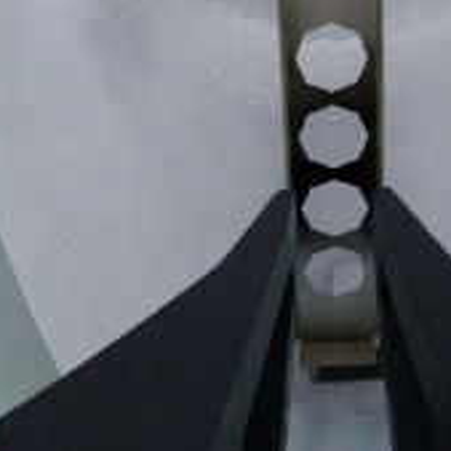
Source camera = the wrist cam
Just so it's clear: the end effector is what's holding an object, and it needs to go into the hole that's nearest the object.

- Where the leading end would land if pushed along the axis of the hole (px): (338, 372)
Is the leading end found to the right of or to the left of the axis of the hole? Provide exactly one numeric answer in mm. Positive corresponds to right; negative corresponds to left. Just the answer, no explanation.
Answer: -5
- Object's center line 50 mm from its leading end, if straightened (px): (330, 131)
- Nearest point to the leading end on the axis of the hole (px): (360, 343)
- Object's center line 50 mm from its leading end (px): (333, 144)
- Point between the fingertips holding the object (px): (334, 212)
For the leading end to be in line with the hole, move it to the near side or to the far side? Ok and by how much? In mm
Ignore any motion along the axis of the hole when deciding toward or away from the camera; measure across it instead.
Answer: Far side, 3 mm
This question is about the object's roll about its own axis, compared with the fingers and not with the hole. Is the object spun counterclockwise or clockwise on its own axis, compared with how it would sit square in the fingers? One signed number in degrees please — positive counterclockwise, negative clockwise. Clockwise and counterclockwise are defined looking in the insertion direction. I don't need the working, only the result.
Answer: 0
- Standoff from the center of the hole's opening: 6 mm
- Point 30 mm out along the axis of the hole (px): (359, 247)
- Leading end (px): (337, 352)
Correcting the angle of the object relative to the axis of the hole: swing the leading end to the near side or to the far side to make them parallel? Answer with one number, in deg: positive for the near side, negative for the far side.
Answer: 7
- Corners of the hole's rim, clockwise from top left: (313, 350), (404, 344), (411, 375), (314, 381)
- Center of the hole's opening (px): (361, 363)
